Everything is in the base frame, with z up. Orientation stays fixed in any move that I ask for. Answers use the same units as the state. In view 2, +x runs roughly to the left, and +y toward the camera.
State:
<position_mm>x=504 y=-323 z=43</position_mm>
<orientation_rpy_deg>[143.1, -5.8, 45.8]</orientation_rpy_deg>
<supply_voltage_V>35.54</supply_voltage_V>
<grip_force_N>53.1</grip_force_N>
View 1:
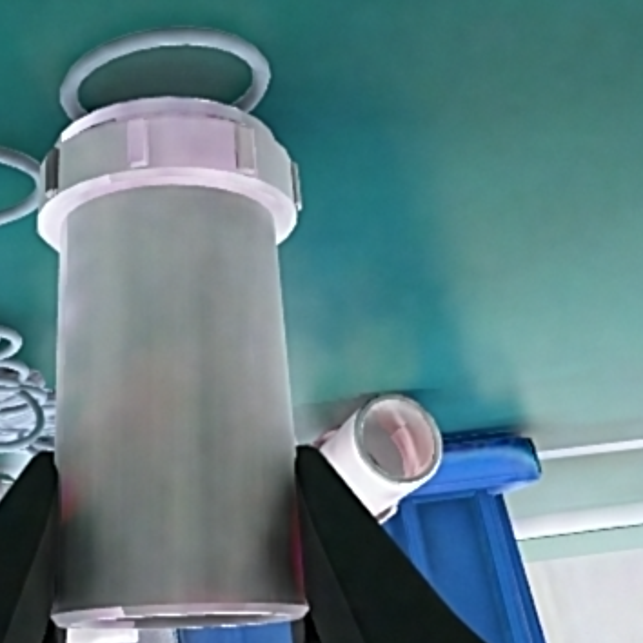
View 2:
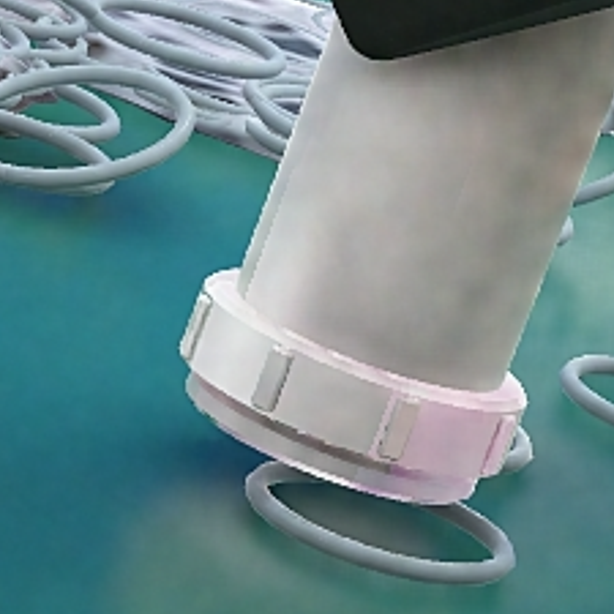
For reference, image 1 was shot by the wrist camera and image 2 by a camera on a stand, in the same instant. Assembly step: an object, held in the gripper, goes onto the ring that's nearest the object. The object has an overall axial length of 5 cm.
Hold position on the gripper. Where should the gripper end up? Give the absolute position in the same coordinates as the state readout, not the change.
x=504 y=-323 z=43

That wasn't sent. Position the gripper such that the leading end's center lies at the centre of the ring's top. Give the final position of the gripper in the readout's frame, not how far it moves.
x=498 y=-317 z=40
